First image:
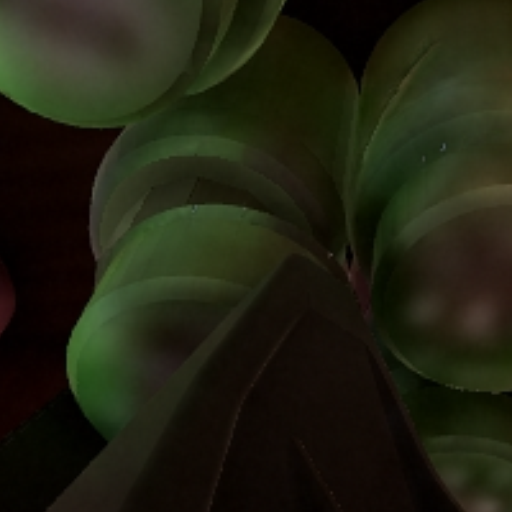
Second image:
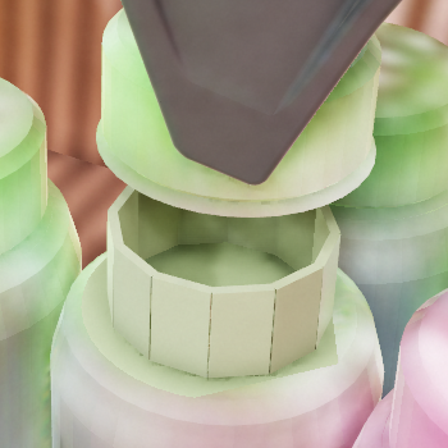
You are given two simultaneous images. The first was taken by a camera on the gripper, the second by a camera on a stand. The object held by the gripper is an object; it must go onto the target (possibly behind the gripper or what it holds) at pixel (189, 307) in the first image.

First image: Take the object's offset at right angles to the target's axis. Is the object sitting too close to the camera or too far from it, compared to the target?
Too close
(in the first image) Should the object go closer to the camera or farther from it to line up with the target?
Farther
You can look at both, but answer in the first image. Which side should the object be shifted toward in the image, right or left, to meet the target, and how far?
Left, 6.4 mm
